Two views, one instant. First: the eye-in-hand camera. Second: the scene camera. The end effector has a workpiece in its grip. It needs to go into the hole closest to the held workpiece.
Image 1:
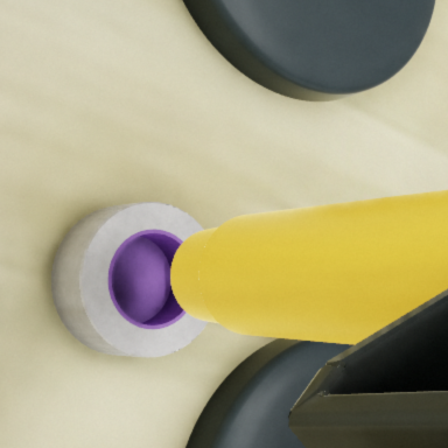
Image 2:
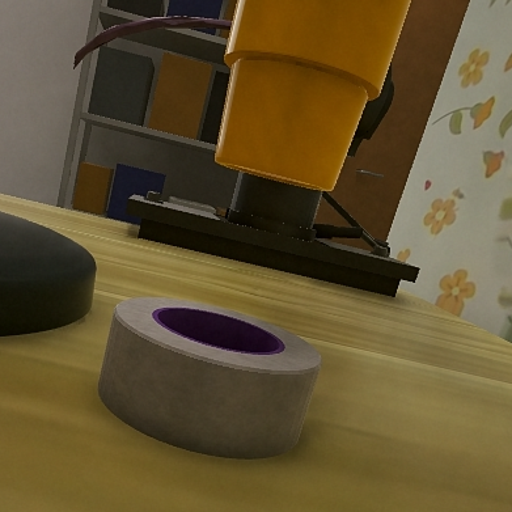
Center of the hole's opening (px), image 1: (154, 279)
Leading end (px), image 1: (210, 275)
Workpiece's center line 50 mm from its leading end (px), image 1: (328, 273)
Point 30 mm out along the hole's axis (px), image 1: (212, 277)
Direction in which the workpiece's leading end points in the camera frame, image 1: [-0.71, 0.05, 0.70]
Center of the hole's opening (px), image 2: (218, 328)
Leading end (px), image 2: (272, 177)
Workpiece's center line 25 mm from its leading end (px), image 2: (309, 45)
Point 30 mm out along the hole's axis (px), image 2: (255, 188)
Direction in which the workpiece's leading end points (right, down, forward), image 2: [-0.24, 0.94, 0.22]
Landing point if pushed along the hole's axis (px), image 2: (231, 331)
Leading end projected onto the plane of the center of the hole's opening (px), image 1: (146, 277)
